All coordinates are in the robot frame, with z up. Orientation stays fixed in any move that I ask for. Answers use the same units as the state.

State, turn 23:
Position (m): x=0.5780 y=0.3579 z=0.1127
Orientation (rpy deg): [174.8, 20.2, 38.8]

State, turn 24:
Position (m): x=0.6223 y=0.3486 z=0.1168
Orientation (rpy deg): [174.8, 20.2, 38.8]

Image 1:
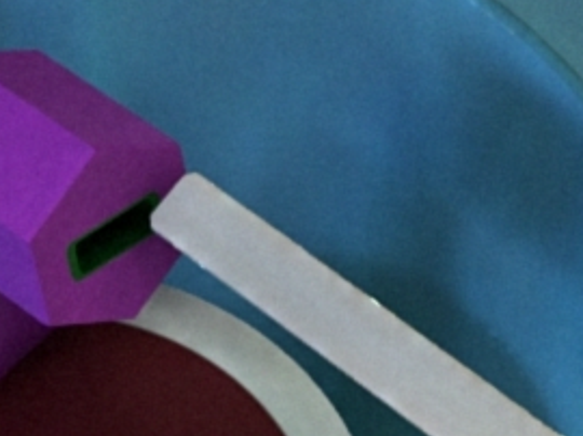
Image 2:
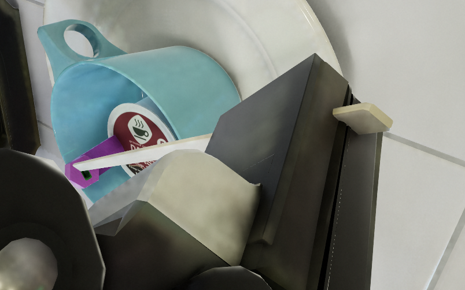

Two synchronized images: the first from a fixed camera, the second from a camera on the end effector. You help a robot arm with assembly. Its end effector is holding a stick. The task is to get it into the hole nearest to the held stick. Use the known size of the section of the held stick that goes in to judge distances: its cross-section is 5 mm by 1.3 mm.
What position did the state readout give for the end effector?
x=0.6223 y=0.3486 z=0.1168
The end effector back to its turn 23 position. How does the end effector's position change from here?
x=-0.0443 y=0.0093 z=-0.0041
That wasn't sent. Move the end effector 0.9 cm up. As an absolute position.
x=0.6223 y=0.3486 z=0.1258
